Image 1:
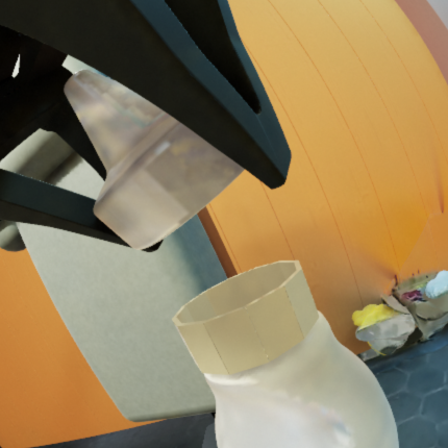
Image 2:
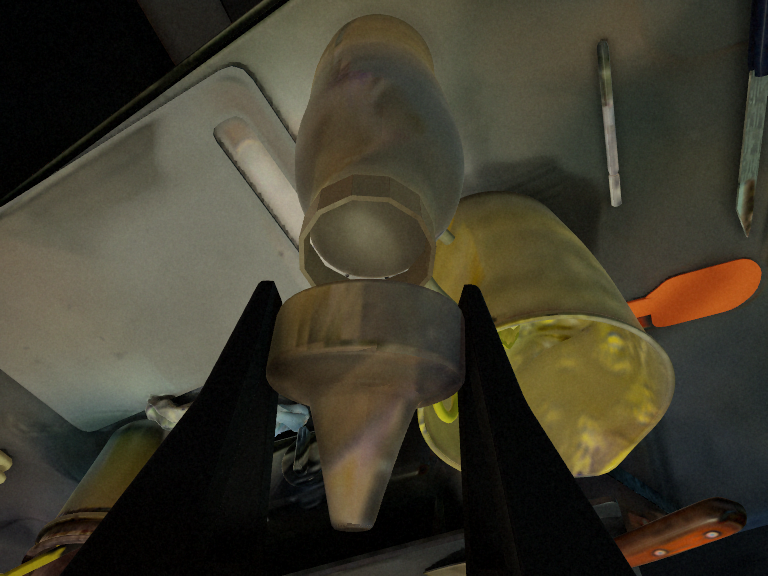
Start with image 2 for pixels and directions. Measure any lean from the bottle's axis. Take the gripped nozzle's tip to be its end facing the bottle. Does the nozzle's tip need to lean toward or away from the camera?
It needs to lean away from the camera.
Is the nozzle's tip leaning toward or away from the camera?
It's leaning toward the camera.
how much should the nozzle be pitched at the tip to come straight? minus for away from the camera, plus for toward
-23°
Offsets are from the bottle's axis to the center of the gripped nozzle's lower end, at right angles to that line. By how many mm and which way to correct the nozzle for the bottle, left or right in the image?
2 mm left
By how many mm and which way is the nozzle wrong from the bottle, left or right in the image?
2 mm right
